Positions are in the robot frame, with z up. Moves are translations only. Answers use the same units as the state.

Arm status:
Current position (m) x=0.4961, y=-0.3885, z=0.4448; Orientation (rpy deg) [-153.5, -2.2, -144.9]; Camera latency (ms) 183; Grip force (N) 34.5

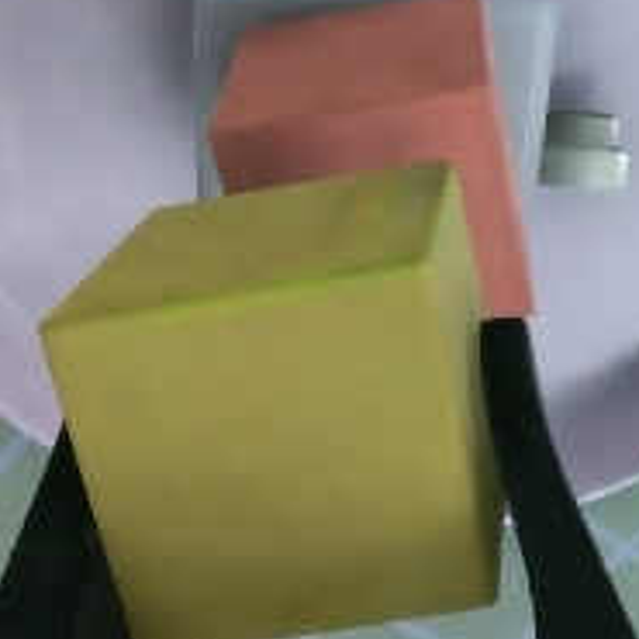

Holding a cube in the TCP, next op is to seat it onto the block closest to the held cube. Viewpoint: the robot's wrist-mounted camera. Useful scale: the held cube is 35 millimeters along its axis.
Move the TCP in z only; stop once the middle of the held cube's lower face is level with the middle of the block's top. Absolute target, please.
x=0.4961, y=-0.3885, z=0.4232
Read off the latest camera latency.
183 ms
